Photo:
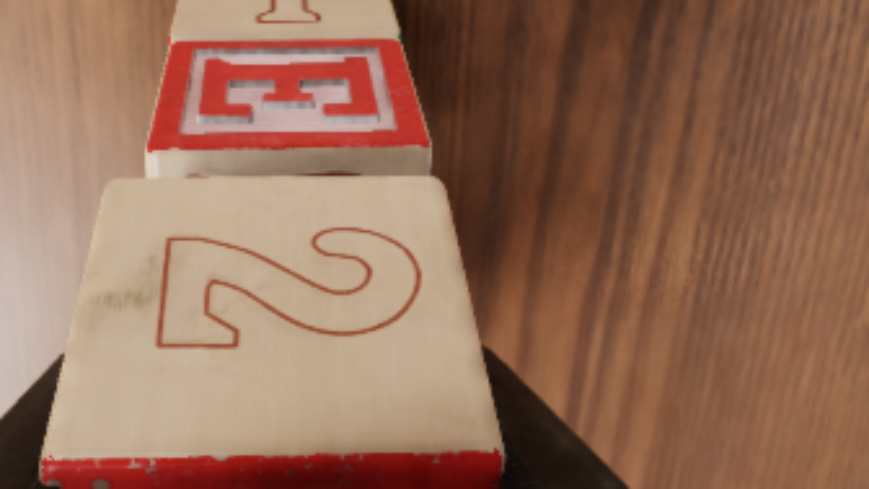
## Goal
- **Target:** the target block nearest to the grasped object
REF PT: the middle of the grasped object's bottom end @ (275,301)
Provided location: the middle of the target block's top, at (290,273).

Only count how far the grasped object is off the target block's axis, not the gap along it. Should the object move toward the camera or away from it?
away
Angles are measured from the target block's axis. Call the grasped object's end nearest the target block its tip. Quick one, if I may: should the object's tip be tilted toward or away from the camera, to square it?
Away
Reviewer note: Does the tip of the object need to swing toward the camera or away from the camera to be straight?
The tip needs to swing 7° away from the camera.
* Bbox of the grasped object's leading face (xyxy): [103, 171, 446, 415]
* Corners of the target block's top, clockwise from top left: (142,148), (433,143), (422,384), (157,392)
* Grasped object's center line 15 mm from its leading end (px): (275,429)
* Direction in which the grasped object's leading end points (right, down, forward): [-0.05, -0.47, 0.88]
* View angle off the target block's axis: 34°
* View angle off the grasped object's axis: 43°
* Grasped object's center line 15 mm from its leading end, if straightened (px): (276,412)
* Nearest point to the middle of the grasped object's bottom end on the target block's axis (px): (291,340)
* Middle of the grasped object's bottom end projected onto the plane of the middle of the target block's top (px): (275,236)
